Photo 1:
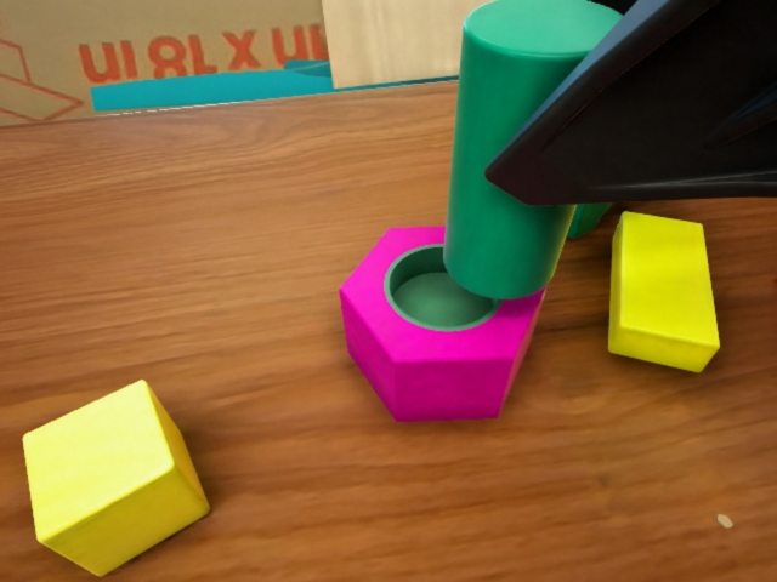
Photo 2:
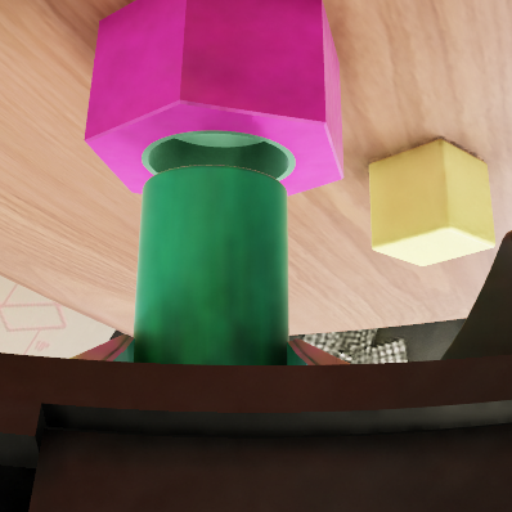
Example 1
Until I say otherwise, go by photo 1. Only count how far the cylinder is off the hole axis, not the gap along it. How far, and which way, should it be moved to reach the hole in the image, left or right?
14.1 mm left
